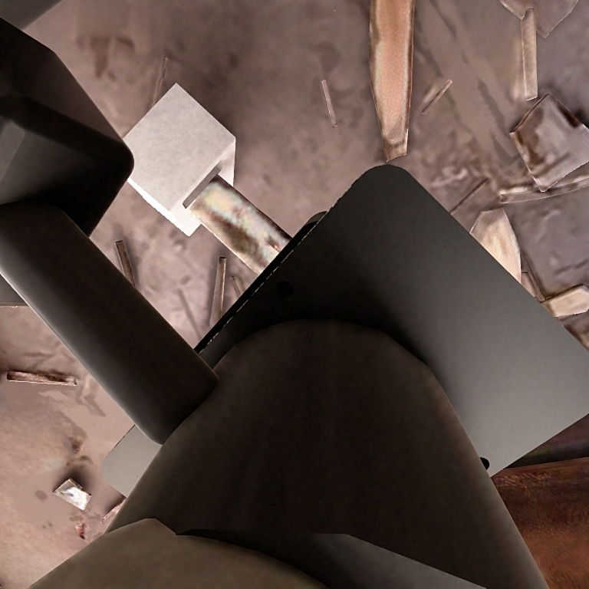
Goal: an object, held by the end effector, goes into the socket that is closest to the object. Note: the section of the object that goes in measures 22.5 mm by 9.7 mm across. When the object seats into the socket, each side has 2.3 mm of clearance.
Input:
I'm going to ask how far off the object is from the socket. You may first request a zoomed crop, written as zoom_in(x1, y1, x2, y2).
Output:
zoom_in(120, 100, 310, 290)
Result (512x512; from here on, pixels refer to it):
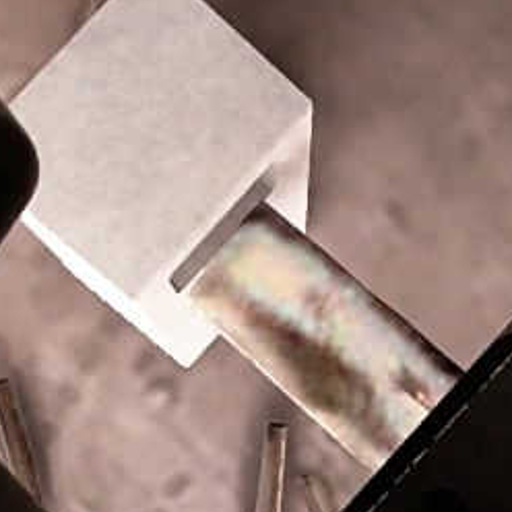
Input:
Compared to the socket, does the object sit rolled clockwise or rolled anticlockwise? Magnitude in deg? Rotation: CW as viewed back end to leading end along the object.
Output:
4° anticlockwise
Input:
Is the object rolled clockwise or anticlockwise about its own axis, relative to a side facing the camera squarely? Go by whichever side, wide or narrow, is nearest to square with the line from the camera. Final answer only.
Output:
Clockwise
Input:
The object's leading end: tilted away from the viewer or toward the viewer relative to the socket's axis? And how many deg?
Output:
4° away
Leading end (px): (223,249)
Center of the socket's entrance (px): (225,229)
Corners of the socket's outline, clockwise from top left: (277,156), (278,185), (177,296), (167,278)
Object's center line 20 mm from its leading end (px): (313,327)
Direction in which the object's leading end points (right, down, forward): [-0.76, -0.65, -0.09]
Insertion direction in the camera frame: [-0.75, -0.64, -0.16]
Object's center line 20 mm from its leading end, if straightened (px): (313,328)
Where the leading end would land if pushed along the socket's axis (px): (214,242)
